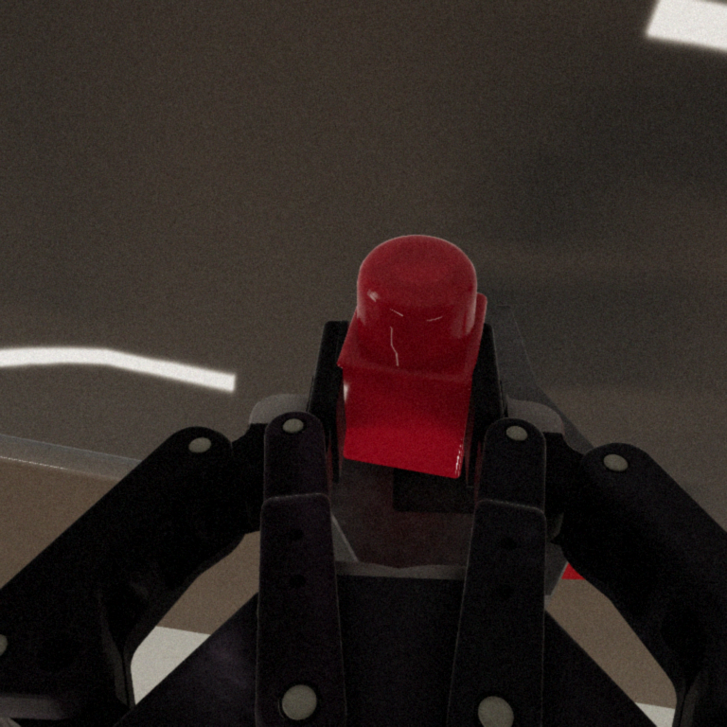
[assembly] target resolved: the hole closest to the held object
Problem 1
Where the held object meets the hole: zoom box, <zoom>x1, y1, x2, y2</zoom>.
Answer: <zoom>270, 170, 640, 540</zoom>
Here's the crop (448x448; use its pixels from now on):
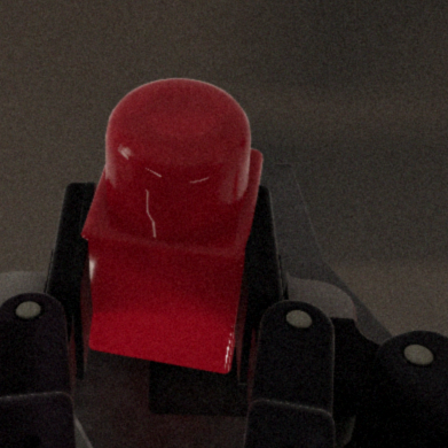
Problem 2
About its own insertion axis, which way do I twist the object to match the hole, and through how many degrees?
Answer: Counterclockwise, through 10 degrees.
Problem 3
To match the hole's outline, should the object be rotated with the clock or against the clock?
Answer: against
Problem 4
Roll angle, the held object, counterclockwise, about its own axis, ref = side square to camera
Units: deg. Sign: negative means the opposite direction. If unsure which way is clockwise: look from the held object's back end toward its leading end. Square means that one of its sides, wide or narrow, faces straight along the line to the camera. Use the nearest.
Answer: -8
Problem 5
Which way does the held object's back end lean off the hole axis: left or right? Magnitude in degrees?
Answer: 0°
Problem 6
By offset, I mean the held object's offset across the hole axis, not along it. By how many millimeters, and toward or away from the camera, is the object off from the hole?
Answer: 1.0 mm away from the camera.
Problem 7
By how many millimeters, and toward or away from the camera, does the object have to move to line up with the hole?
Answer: 1.0 mm toward the camera.
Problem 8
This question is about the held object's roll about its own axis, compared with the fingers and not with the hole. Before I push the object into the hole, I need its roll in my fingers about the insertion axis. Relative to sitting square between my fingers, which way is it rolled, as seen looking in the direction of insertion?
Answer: Clockwise
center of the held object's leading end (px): (170, 305)
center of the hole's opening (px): (222, 351)
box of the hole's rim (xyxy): [148, 292, 303, 418]
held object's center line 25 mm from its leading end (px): (173, 232)
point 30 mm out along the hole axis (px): (233, 272)
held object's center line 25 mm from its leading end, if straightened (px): (174, 232)
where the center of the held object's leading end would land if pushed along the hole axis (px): (168, 342)
